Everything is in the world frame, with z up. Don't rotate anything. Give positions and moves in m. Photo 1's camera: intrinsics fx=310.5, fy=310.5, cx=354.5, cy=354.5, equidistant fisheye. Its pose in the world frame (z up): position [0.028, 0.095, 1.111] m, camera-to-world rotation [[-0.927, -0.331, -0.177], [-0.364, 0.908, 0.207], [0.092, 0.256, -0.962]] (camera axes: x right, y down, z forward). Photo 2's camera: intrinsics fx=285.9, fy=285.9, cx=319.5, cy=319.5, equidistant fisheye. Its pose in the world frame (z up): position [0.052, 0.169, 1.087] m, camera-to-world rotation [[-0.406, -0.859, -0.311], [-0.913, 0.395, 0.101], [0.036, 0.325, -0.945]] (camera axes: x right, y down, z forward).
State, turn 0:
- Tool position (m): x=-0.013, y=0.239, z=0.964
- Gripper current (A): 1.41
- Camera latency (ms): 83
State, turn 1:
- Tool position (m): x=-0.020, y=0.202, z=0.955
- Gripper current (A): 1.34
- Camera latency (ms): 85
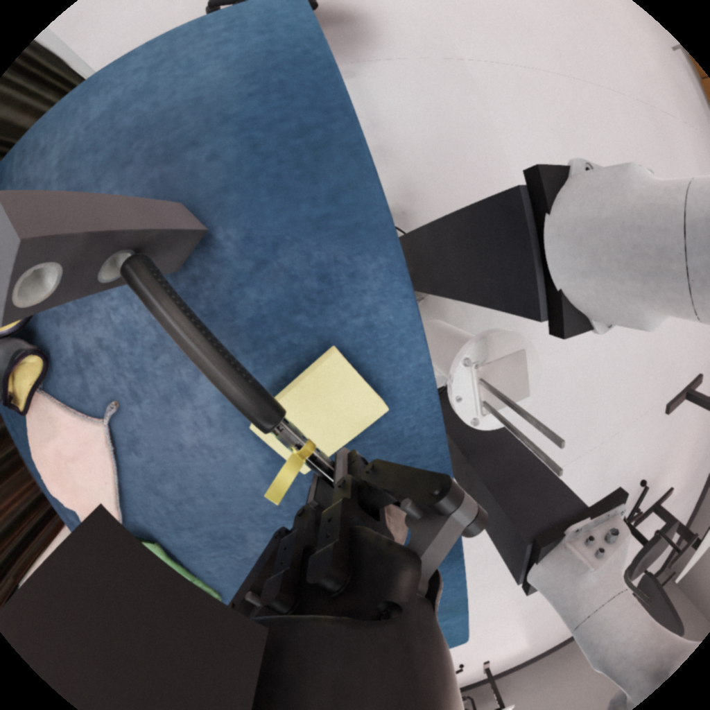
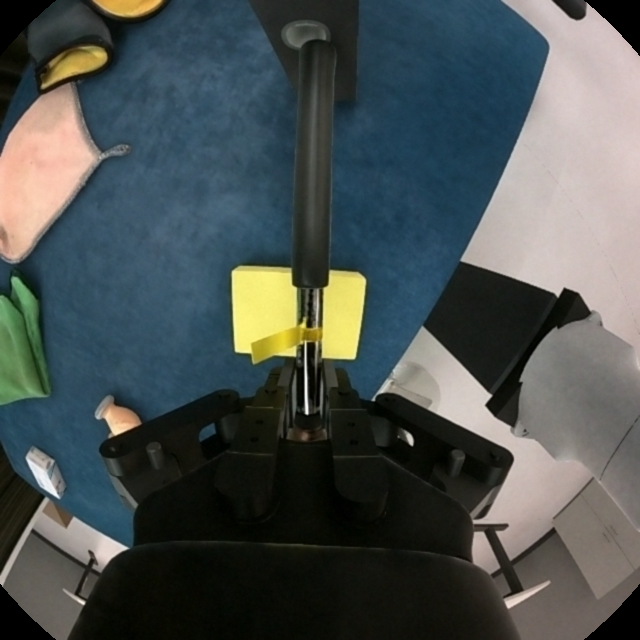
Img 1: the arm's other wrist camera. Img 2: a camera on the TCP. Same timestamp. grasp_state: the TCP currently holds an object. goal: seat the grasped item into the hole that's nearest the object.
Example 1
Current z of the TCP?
0.955 m
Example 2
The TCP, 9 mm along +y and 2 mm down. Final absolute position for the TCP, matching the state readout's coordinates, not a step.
x=-0.020, y=0.211, z=0.953
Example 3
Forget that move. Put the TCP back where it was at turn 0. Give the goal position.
x=-0.013, y=0.239, z=0.964
